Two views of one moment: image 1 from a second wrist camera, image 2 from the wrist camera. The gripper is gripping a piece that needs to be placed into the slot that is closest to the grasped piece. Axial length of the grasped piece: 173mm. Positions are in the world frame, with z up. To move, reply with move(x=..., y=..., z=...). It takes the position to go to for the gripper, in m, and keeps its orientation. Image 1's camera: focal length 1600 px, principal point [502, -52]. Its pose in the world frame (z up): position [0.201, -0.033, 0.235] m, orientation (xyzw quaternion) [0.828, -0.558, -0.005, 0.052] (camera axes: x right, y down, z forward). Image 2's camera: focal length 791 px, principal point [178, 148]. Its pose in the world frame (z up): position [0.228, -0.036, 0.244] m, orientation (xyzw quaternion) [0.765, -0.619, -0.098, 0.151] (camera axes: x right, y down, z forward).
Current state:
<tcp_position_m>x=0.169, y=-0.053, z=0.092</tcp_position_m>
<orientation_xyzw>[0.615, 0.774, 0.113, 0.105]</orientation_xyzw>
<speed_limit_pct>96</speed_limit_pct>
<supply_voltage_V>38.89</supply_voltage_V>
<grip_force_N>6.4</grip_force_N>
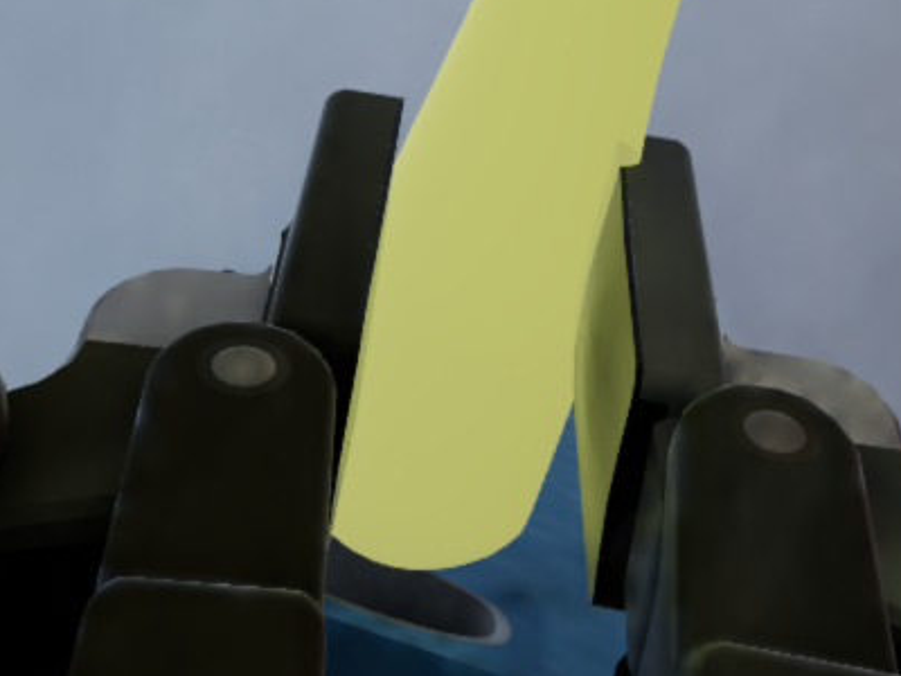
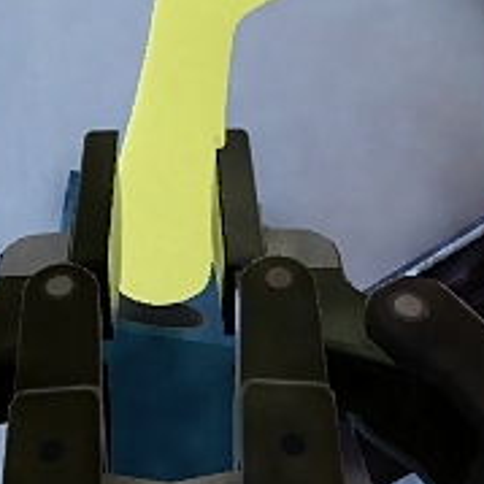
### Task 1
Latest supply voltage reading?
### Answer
38.89 V
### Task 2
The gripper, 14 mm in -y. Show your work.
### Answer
Now at x=0.169, y=-0.053, z=0.092
Move by x=0.000, y=-0.014, z=0.000
x: 0.169 + 0.000 = 0.169
y: -0.053 - 0.014 = -0.067
z: 0.092 + 0.000 = 0.092
So: move(x=0.169, y=-0.067, z=0.092)
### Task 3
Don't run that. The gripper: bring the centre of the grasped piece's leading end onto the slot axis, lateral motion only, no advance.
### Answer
move(x=0.169, y=-0.051, z=0.093)
